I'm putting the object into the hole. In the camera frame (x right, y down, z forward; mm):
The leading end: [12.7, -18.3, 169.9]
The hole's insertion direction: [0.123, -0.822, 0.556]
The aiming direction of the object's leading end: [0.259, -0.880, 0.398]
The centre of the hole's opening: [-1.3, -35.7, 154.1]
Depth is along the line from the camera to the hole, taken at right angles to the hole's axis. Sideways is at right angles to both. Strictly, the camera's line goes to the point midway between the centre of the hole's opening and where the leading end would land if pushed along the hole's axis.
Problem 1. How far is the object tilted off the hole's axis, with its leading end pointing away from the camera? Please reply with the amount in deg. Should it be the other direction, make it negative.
-10

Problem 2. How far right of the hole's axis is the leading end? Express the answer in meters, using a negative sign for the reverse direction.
0.0161

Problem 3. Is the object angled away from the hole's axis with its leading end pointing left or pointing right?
right

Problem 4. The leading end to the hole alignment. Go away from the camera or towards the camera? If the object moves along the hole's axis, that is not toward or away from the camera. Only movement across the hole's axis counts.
towards
